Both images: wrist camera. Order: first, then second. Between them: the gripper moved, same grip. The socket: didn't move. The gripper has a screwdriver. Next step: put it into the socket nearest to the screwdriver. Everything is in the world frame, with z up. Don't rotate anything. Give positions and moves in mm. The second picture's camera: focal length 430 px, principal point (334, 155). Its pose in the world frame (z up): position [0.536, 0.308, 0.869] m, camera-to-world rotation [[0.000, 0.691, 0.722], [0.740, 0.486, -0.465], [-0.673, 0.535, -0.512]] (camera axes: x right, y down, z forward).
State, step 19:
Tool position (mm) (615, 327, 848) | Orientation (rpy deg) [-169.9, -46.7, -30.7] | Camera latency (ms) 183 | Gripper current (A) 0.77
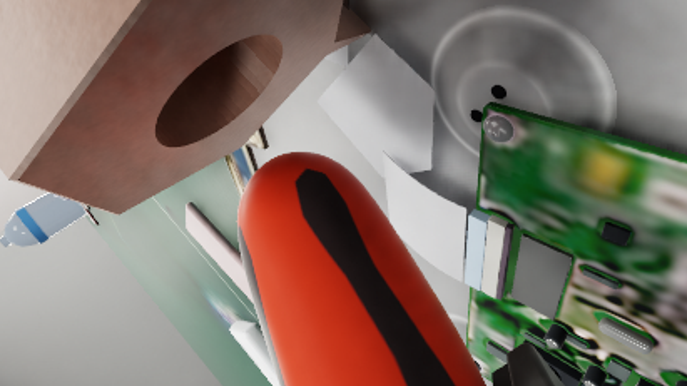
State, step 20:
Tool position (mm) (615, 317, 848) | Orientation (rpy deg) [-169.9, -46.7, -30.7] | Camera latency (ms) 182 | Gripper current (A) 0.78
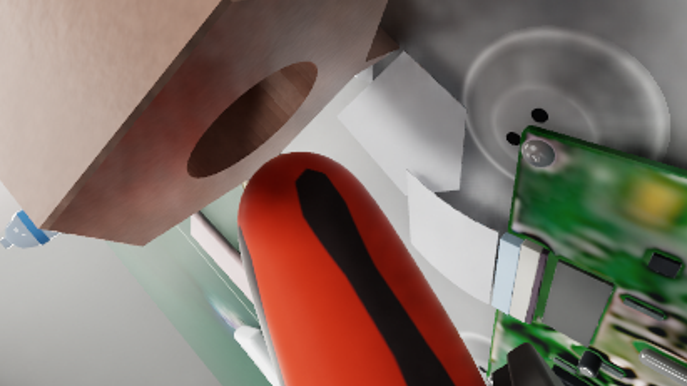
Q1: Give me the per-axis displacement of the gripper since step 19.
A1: (0, -10, 0)
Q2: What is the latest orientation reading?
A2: [-169.9, -46.7, -30.7]
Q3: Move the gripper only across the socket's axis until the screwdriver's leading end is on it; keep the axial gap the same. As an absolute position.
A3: (602, 323, 852)
